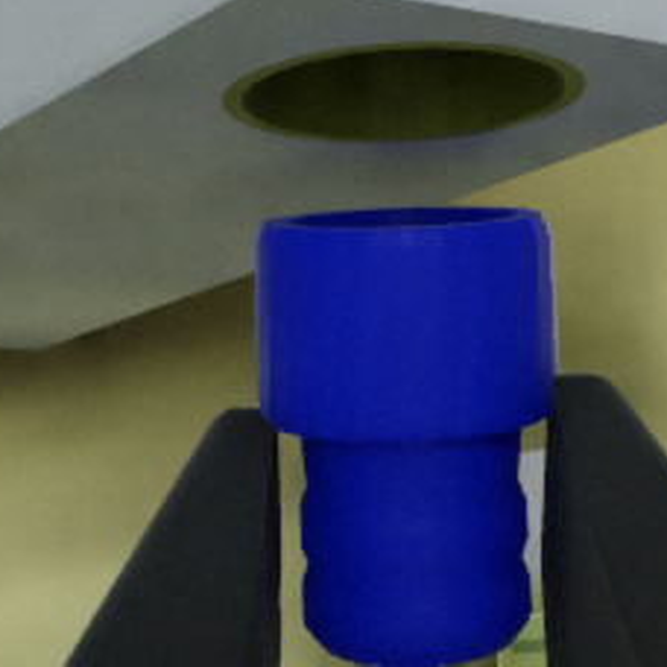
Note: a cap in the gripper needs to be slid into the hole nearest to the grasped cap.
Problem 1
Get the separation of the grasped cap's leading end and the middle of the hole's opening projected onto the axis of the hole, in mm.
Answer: 5

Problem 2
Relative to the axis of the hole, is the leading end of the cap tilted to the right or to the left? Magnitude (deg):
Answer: 1 degree right

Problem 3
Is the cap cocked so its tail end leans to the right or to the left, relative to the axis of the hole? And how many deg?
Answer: 1 degree left

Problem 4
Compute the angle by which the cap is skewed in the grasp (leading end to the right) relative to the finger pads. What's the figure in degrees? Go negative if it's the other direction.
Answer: -2

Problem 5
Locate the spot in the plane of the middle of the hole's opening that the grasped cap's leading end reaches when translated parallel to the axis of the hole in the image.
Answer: [397, 125]

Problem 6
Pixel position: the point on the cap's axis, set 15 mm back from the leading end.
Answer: [413, 510]

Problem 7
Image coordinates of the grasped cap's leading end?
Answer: [402, 217]

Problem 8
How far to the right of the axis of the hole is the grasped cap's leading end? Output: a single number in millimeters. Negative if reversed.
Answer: 0

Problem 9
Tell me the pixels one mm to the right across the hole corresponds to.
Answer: 19.1

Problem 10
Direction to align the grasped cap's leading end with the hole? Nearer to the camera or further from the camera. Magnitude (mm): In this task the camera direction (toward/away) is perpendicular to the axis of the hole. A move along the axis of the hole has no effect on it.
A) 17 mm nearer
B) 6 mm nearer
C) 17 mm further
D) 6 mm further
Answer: B

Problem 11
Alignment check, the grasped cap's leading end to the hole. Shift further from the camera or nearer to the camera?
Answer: Nearer

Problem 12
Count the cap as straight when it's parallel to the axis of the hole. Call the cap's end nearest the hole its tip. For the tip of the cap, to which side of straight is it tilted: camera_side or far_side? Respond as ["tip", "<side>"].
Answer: ["tip", "camera_side"]

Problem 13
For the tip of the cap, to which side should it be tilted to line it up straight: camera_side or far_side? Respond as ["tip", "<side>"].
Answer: ["tip", "far_side"]

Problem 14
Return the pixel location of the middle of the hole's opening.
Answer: [403, 96]

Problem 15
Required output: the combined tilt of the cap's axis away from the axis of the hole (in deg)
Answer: 16
